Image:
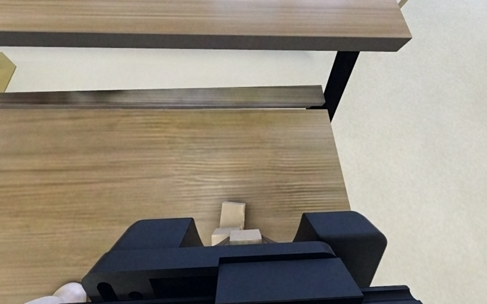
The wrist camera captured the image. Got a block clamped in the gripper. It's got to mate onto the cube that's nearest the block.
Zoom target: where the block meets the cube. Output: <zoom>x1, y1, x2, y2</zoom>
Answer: <zoom>200, 200, 300, 300</zoom>
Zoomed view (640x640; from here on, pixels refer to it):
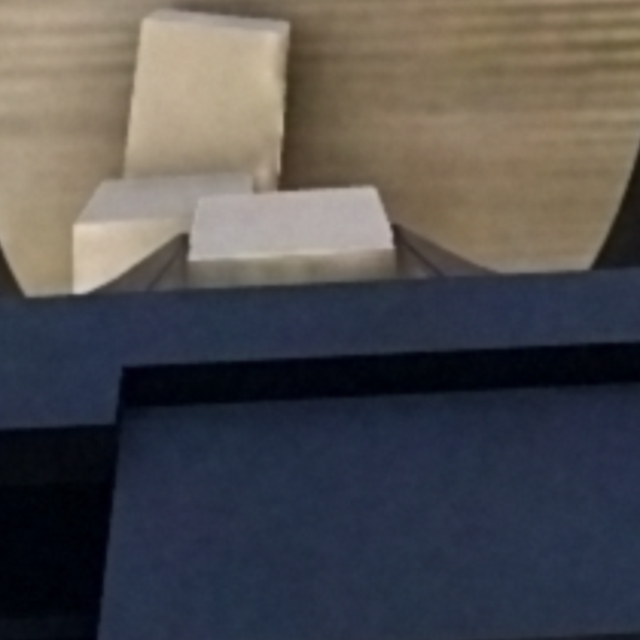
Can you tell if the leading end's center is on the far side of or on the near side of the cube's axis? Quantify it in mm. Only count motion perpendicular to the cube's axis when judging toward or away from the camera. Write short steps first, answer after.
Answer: Leading end at [291, 290], cube at [164, 320]
Gap along the axis ≈ 1.6 mm
Pushed straight on, it lands at [290, 287]
Its miss has a component of 38.8 px to the near side
Scale that way ≈ 7.0 px/mm
Offset = 38.8 / 7.0 = 5.5 mm
Final answer: 5.5 mm to the near side
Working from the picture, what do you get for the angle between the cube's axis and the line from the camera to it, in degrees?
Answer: 19
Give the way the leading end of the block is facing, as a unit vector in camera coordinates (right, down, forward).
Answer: [-0.02, 0.22, 0.98]
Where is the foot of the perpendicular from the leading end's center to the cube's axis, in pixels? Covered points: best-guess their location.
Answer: [163, 324]
